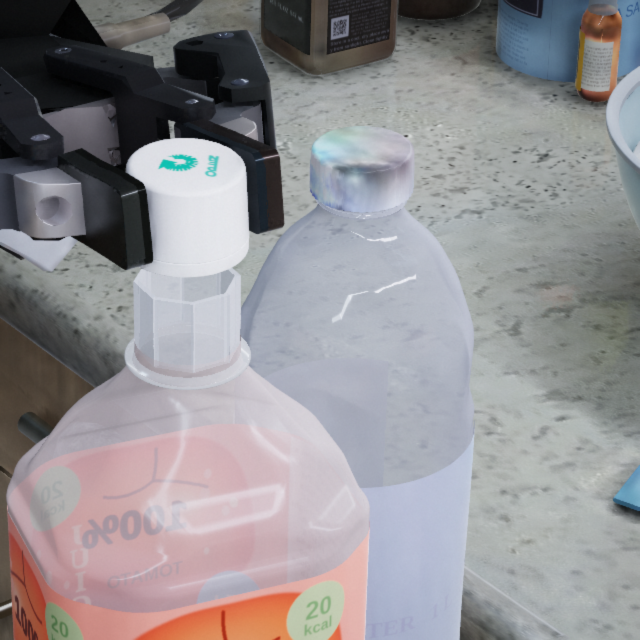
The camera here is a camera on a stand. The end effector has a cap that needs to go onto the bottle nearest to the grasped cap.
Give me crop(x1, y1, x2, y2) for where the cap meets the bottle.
crop(60, 120, 320, 380)
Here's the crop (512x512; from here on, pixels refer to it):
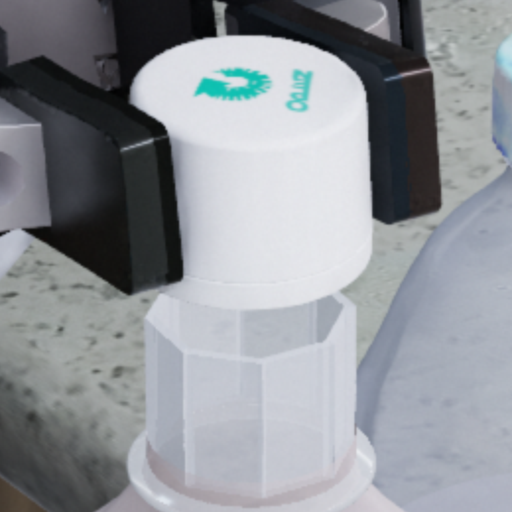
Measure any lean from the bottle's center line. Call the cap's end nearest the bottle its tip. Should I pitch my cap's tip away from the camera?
No.
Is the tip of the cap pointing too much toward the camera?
No
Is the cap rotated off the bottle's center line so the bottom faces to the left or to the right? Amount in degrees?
1° left
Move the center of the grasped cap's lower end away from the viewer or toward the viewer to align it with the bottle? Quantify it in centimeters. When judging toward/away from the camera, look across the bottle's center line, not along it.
0.18 cm toward
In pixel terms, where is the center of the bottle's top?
(250, 311)
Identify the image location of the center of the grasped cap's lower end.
(245, 245)
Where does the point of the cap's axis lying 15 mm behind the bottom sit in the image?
(247, 143)
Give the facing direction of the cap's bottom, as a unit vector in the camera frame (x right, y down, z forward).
[-0.05, 0.85, 0.53]
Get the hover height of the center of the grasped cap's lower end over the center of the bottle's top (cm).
0.87
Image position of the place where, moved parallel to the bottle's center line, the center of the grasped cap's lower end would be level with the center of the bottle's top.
(245, 304)
